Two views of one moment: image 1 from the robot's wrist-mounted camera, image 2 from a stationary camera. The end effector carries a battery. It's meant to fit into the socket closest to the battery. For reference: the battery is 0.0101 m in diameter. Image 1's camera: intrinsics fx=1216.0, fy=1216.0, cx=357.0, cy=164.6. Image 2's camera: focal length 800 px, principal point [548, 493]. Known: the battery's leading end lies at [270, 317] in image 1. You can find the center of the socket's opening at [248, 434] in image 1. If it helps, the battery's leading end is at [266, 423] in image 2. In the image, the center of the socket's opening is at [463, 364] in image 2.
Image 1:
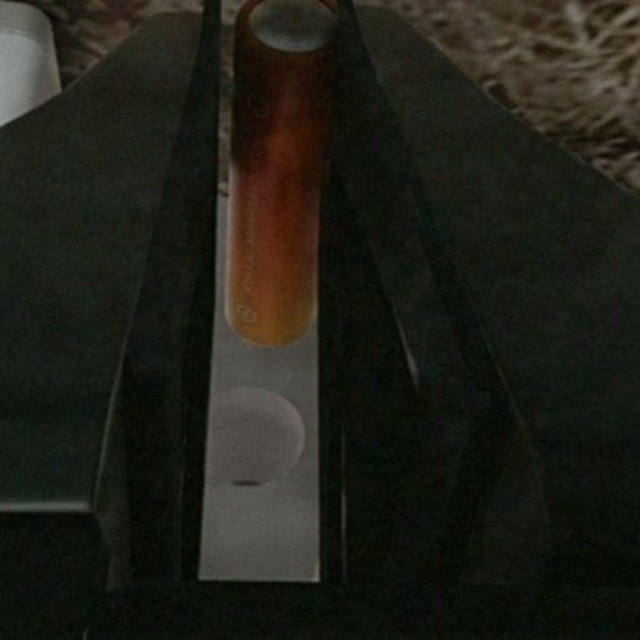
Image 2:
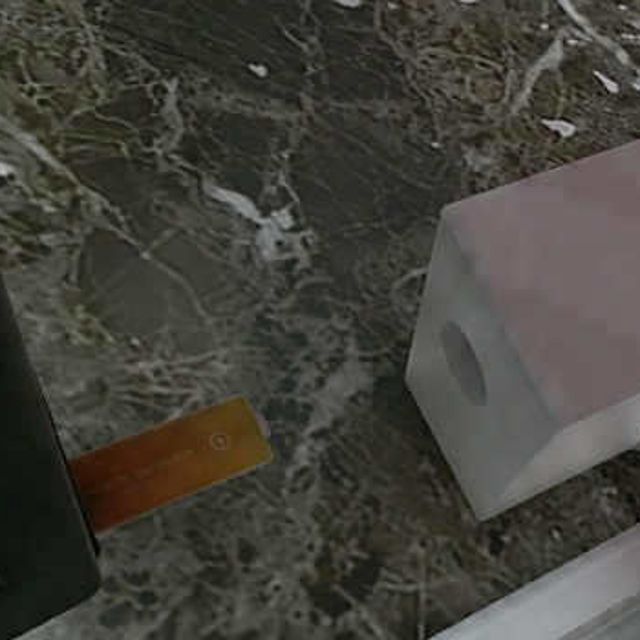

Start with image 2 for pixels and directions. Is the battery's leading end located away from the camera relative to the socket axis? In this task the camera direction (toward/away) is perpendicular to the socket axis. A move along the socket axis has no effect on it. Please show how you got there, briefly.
Image 2: leading end at [266, 423], socket at [463, 364]
Image 1: leading end at [270, 317], socket at [248, 434]
Let g be the gap along the axis, d the offset away from image 2's camera, and s the offset downward in image 2
s ≈ -2.9 mm
In image 2 it looks 28.3 mm out along the axis: 0.95 g + 0.3 d = 28.3
In image 1 it looks 12.9 mm out along the axis: 0.5 g + 0.72 d + 0.48 s = 12.9
Solving: g = 30.1 mm, d = -1.1 mm
Answer: No

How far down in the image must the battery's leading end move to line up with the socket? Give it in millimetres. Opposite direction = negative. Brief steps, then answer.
Leading end at [266, 423], socket at [463, 364]
Gap along the axis ≈ 30.0 mm
Pushed straight in, it lands at [457, 345]
Its miss has a component of 19.5 px up in the image
Scale that way ≈ 6.72 px/mm
Offset = 19.5 / 6.72 = 2.9 mm
Answer: 2.9

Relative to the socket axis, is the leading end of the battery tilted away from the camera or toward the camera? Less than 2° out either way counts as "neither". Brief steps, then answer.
If it were straight, the battery would be seen about 87° from end-on
It's seen about 87° from end-on
Its tail end leans 87 - 87 = 0°
Answer: neither
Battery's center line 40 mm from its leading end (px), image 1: [291, 51]
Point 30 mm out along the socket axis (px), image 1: [254, 299]
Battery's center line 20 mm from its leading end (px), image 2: [118, 482]
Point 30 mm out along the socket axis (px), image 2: [275, 442]
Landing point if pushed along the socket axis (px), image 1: [261, 452]

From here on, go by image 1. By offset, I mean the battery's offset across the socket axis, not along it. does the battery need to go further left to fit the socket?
yes

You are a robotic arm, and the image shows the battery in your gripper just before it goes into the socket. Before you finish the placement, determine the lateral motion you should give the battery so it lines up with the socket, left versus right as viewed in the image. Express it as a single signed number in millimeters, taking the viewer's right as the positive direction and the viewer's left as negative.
-1.9 mm
